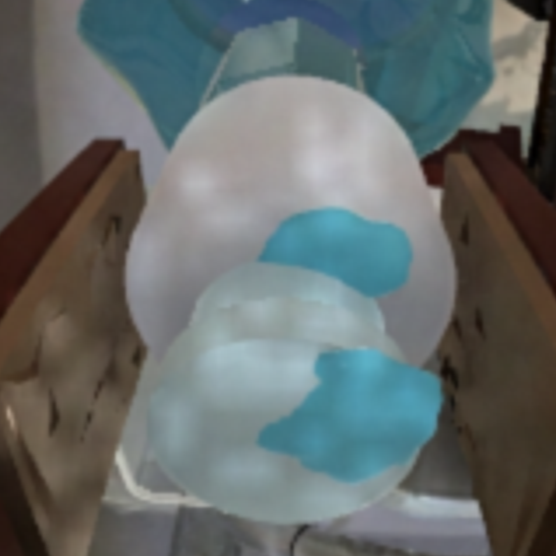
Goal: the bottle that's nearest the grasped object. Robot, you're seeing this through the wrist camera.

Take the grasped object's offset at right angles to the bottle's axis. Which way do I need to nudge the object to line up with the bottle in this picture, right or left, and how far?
Left, 2.4 mm
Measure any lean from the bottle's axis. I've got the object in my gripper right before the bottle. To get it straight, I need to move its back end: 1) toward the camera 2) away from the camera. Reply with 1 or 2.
2
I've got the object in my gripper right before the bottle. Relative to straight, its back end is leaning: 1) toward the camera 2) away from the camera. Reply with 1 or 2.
1
